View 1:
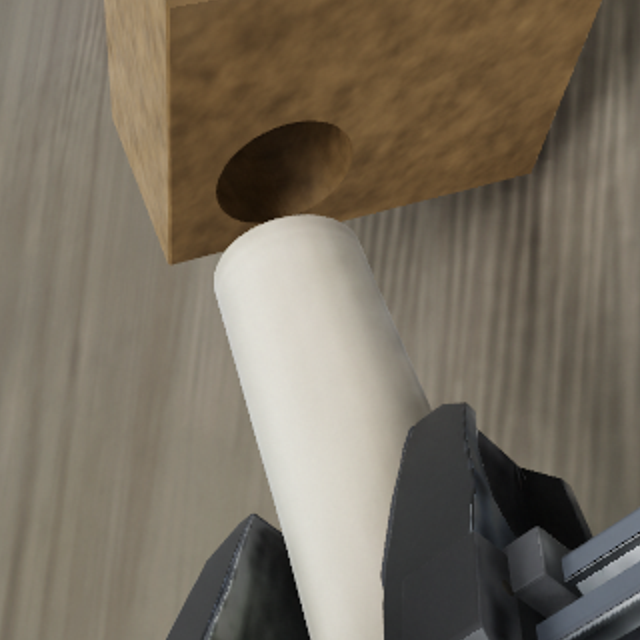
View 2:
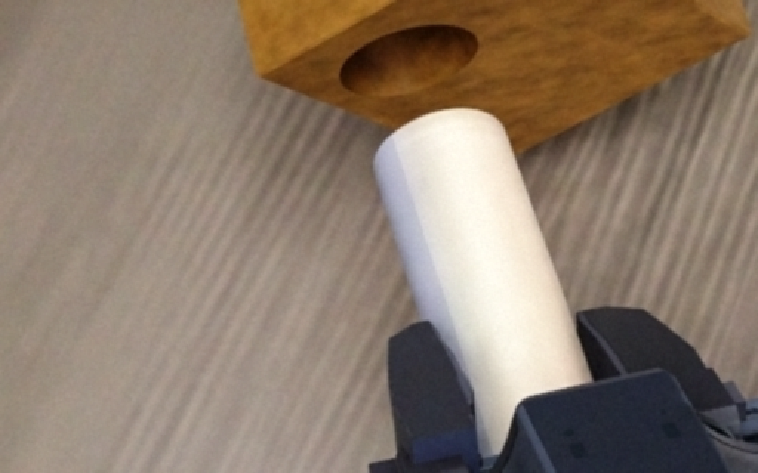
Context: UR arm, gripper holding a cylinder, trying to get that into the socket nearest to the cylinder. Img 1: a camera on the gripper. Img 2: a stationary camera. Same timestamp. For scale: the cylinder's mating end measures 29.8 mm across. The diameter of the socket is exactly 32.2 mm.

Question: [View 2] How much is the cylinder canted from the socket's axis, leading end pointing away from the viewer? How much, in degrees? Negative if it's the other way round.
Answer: 9
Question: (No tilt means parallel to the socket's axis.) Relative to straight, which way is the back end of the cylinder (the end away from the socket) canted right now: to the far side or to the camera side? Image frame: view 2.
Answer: Camera side
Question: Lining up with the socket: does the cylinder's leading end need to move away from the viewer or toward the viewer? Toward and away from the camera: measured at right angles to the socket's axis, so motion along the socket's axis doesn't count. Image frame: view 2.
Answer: Away
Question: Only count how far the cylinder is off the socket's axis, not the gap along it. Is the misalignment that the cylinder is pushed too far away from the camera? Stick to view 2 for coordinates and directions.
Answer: No
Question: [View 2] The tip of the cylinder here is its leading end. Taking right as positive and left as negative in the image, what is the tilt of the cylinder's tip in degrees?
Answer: -2°
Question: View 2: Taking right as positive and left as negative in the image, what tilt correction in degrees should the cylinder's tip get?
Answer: 2°
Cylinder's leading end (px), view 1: (287,267)
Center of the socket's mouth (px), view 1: (285,174)
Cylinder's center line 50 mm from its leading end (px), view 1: (366,493)
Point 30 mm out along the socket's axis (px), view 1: (339,281)
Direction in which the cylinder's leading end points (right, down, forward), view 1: [-0.24, -0.68, 0.69]
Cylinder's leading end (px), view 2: (438,148)
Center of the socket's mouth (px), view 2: (409,61)
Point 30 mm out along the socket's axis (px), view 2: (441,180)
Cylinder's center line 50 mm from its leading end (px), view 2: (503,345)
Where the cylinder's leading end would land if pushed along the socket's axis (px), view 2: (407,34)
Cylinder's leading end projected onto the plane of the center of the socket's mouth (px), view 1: (238,162)
